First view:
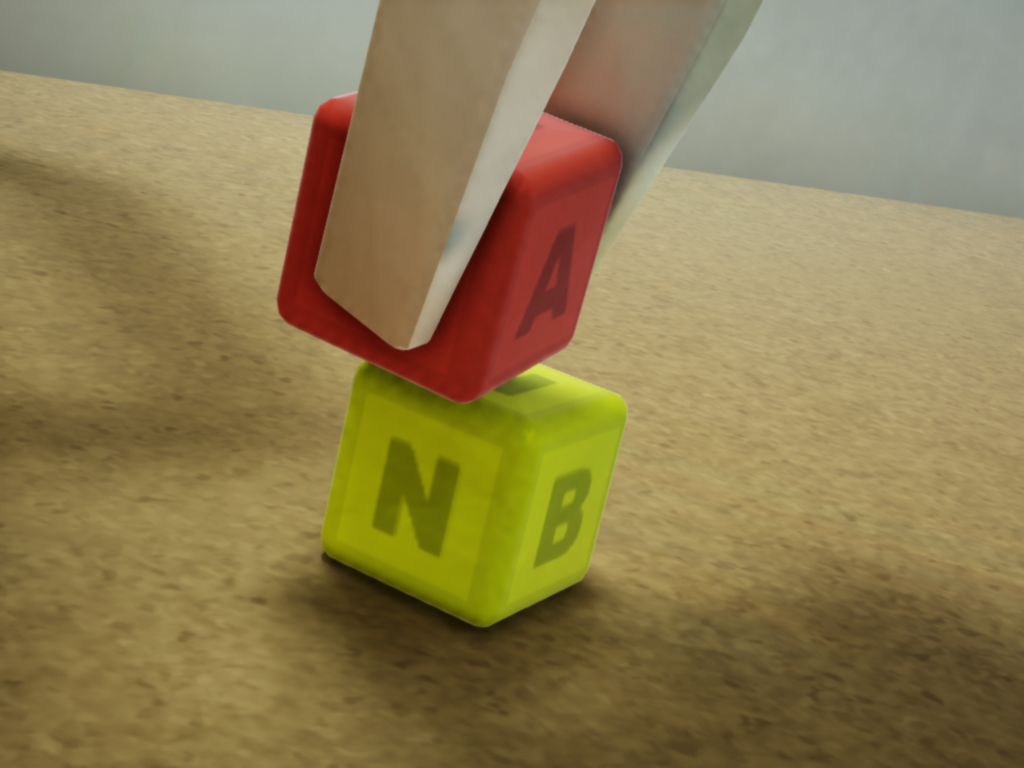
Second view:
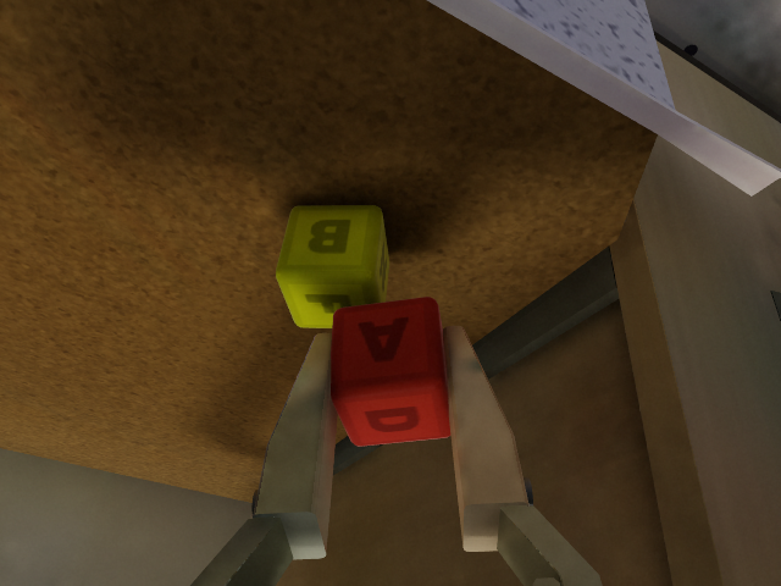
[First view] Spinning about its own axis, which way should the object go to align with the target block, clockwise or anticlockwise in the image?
It should go clockwise.

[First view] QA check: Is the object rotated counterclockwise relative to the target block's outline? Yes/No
Yes

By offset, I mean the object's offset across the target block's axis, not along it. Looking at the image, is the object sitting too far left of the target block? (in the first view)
Yes

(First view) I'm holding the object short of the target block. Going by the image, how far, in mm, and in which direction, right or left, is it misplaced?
12.3 mm, left

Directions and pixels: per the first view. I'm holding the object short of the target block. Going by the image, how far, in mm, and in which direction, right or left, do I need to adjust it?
12.3 mm, right

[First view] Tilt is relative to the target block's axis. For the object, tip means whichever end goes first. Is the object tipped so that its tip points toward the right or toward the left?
Its tip points toward the left.

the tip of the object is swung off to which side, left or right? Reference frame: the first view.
left

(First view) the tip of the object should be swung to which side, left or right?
right

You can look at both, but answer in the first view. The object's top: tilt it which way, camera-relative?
Away from the camera.

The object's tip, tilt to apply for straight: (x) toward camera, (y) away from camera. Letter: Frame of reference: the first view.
x

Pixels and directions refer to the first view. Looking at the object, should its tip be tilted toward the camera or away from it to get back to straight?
toward

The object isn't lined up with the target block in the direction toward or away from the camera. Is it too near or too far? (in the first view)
Too near

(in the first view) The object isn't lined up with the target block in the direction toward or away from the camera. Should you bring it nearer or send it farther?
Farther

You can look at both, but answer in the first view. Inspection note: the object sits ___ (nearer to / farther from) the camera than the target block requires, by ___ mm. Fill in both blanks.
Nearer to, 18.8 mm
